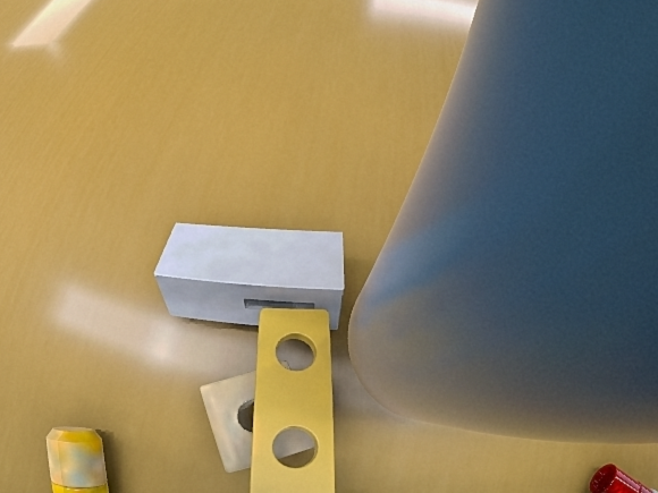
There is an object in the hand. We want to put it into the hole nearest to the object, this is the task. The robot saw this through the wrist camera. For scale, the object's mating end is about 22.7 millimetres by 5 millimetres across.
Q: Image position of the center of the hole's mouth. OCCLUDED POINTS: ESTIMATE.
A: [279, 306]

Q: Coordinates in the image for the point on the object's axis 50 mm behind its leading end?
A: [291, 462]

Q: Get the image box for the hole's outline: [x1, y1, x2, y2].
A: [243, 298, 315, 313]

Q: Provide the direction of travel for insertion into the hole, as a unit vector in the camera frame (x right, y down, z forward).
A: [0.09, -0.55, 0.83]

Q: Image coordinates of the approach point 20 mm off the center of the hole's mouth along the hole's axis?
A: [272, 358]

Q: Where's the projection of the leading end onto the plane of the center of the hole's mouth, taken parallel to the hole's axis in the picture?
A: [295, 306]

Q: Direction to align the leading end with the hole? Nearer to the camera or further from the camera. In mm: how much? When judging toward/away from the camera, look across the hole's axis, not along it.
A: Further, 1 mm

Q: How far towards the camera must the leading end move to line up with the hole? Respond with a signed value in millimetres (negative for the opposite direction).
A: -1

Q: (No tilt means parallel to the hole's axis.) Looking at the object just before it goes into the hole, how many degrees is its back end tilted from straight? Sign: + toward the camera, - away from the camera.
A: -8°

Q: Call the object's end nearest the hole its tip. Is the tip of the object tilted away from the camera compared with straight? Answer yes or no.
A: no

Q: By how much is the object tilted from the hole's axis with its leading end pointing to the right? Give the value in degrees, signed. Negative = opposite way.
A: -4

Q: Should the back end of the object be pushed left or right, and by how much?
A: Left, 4°

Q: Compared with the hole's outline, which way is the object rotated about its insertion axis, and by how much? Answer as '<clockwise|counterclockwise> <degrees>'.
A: clockwise 7
